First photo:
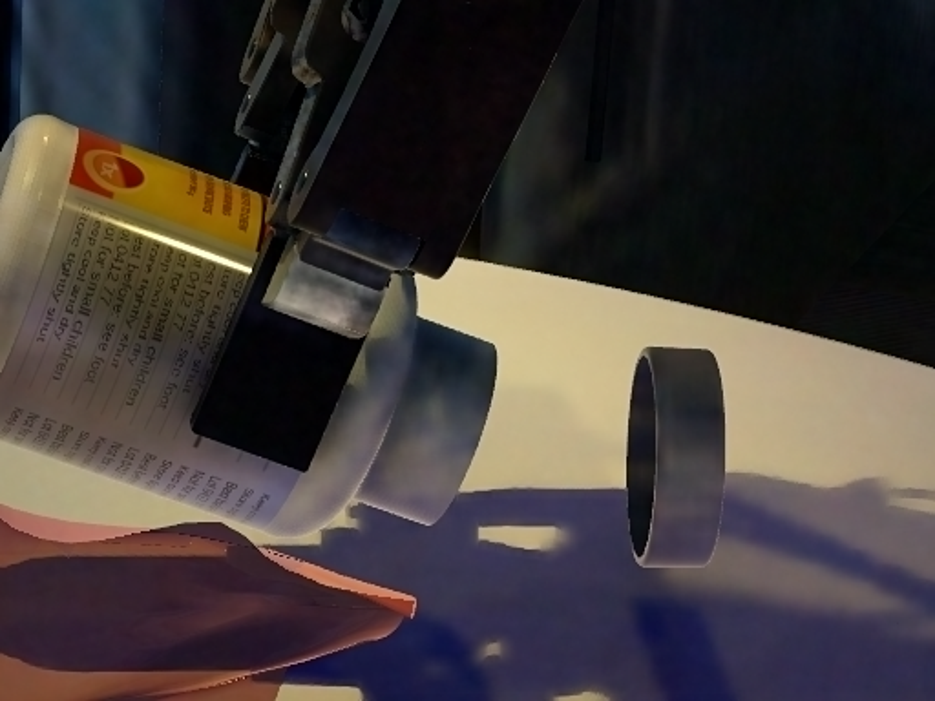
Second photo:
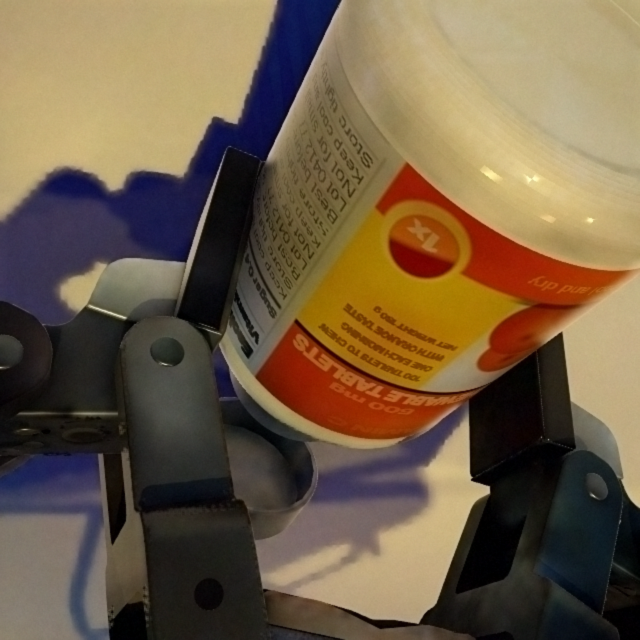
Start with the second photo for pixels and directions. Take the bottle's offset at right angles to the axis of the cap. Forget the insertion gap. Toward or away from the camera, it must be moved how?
Away from the camera

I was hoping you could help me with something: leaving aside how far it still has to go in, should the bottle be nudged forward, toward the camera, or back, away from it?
back

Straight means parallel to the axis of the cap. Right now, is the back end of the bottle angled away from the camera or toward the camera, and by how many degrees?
Toward the camera, 19.2 degrees

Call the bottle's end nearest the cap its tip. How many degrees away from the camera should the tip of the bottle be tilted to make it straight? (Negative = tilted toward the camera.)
-19.2°
